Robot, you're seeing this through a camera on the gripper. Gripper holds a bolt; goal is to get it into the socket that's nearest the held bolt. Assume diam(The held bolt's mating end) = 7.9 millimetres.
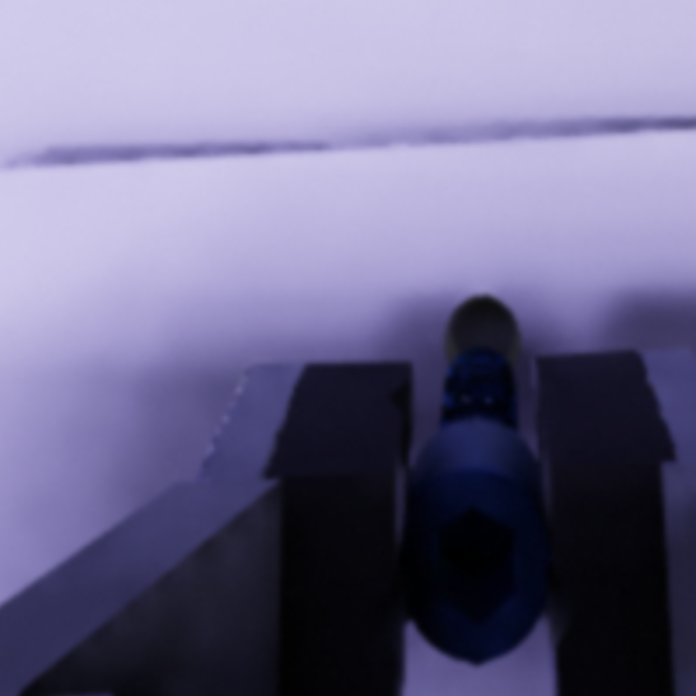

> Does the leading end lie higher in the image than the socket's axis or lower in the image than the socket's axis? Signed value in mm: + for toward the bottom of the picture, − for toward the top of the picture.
3.3
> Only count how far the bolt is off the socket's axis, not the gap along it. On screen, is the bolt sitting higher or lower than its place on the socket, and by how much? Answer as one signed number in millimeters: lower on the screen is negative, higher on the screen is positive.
-3.3 mm
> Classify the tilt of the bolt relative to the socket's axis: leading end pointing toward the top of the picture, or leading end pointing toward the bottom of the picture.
up
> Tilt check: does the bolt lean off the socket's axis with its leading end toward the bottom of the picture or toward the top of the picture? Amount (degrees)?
up, 14°
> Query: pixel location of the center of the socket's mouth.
[482, 340]
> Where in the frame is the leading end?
[480, 385]
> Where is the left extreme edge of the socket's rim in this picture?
[445, 340]
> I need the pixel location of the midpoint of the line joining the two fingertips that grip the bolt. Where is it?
[474, 433]
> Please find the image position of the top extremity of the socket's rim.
[482, 295]
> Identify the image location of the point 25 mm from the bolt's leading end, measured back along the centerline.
[475, 538]
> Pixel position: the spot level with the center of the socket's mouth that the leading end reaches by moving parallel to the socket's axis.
[480, 375]
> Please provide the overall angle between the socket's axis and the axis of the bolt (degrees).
14°
